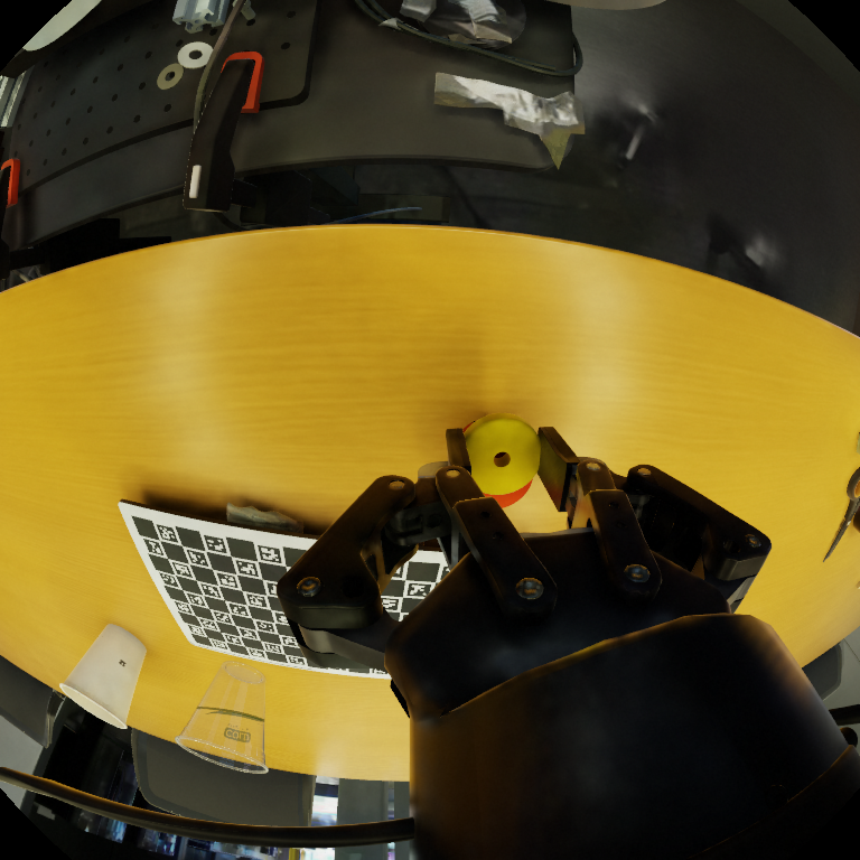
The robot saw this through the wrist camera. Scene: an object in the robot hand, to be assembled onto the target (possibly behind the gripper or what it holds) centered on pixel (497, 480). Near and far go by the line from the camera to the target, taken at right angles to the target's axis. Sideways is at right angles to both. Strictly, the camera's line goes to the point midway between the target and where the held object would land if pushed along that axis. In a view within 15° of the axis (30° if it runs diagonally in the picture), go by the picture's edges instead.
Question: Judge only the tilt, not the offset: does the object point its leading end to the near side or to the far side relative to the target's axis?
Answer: Far side
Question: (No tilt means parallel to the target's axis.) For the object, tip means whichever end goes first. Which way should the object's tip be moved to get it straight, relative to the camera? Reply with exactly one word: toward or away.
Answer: toward
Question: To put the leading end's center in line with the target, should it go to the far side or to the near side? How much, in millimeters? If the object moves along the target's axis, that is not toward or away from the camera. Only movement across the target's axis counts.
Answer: Far side, 18.1 mm
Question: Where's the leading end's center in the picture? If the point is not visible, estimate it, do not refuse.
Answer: (498, 450)
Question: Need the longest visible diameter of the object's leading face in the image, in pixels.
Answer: 82 px
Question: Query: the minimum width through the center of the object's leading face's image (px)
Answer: 72 px
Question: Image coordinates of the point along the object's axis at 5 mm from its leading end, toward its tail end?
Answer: (500, 455)
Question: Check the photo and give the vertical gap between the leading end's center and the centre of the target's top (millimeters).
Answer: 3.7 mm
